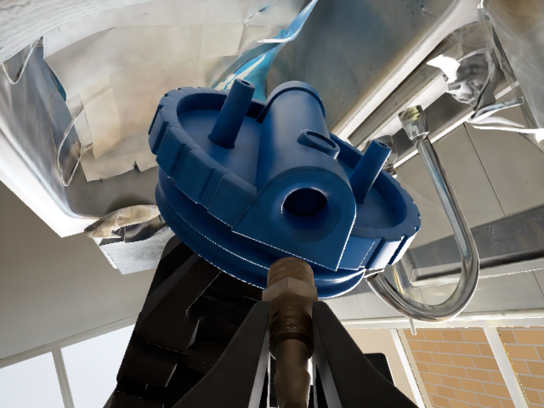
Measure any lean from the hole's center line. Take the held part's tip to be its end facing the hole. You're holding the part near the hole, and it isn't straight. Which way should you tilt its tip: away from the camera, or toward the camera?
away

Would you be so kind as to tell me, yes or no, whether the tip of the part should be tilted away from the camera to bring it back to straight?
Yes

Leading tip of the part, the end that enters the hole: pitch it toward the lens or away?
Away

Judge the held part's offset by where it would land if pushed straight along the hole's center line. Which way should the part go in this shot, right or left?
It should go right.

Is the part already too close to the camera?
No

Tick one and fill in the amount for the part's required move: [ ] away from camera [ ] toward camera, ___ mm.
Toward camera, 18.0 mm

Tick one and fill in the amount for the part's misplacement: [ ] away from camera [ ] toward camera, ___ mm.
Away from camera, 18.0 mm
